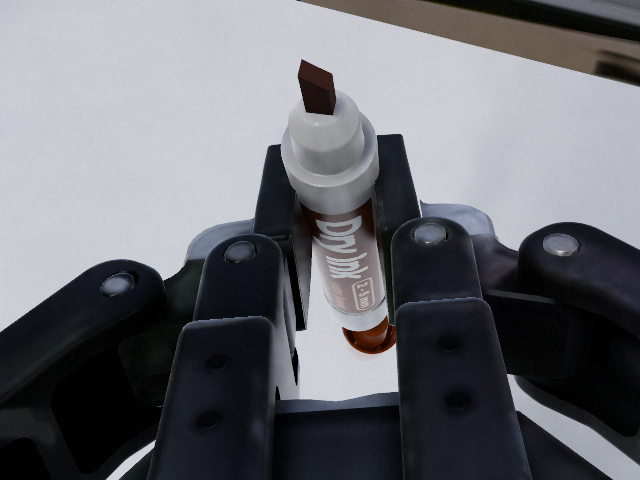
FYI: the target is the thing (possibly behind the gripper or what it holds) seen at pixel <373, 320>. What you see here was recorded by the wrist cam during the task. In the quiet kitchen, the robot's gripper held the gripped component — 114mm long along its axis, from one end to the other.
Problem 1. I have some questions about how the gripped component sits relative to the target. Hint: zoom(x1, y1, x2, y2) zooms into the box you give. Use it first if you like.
zoom(300, 260, 400, 360)
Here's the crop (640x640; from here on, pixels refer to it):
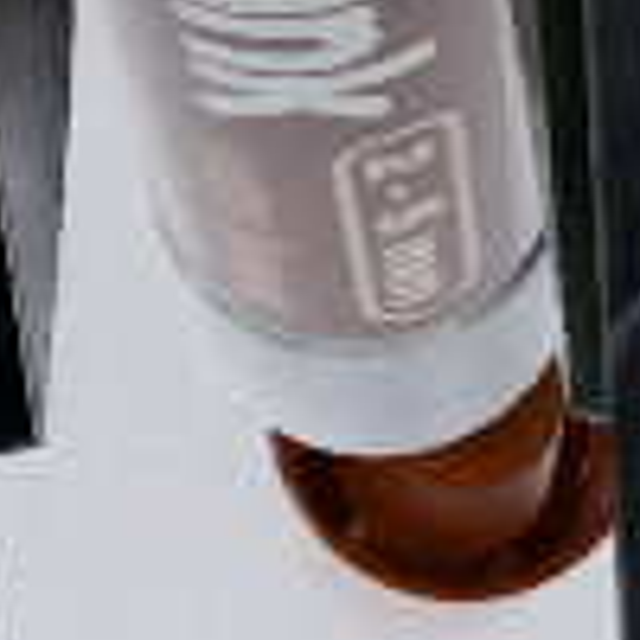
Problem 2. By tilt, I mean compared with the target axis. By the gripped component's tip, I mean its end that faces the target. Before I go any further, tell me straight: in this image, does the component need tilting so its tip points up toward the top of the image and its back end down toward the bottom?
Yes
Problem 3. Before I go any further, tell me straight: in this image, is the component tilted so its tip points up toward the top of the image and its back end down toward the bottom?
No
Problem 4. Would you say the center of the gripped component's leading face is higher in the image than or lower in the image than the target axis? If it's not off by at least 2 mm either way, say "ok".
Higher
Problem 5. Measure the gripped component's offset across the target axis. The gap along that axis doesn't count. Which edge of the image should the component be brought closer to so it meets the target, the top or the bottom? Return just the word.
bottom
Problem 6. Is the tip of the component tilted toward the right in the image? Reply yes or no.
yes
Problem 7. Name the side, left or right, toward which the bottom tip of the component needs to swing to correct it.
left
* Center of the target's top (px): (467, 384)
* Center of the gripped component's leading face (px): (378, 267)
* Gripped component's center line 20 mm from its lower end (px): (350, 123)
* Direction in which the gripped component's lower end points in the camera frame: [0.11, 0.38, 0.92]
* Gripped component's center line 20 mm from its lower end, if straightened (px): (405, 150)
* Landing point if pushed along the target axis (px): (376, 276)
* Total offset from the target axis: 0.65 cm
